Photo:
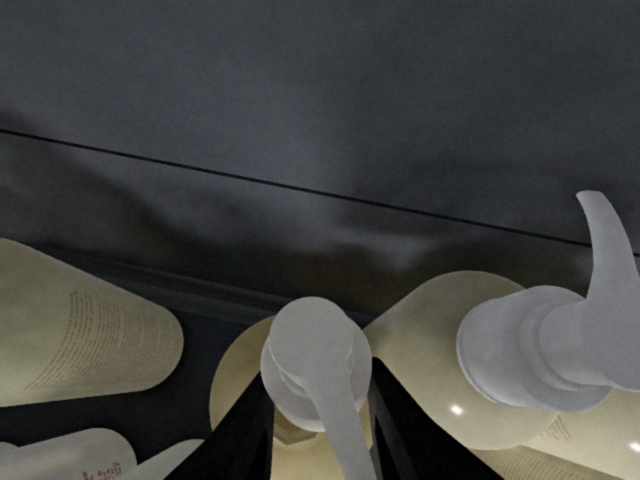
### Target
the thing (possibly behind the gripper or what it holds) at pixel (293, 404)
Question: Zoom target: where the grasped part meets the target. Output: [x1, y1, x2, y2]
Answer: [230, 280, 430, 480]
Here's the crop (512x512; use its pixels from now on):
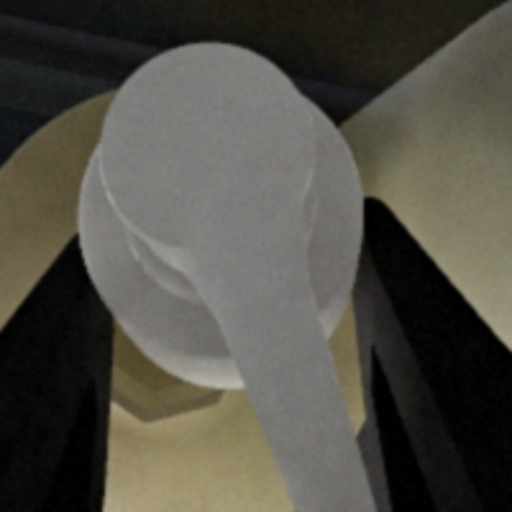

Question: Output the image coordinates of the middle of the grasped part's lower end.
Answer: [230, 249]

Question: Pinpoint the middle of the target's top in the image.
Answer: [161, 319]

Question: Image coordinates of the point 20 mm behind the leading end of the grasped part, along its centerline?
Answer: [220, 203]

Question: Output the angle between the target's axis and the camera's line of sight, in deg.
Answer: 5 degrees

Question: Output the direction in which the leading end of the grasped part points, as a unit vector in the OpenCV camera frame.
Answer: [0.05, 0.53, 0.85]

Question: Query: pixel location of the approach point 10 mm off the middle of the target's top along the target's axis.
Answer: [158, 326]

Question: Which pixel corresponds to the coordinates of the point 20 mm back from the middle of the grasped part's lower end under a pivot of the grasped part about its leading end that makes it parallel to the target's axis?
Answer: [236, 251]

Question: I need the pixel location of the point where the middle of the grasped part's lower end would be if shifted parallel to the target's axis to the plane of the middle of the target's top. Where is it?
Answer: [226, 247]

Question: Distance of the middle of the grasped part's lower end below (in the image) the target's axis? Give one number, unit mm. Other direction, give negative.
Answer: -9

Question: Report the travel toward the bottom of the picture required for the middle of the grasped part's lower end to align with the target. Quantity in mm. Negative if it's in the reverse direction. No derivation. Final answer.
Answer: 9

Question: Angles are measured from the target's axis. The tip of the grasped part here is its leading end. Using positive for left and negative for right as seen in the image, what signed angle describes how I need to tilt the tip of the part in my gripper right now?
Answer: 5°

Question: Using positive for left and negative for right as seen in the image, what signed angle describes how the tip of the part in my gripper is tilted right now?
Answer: -5°

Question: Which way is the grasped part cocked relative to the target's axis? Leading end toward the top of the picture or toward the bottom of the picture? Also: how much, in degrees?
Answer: down, 13 degrees
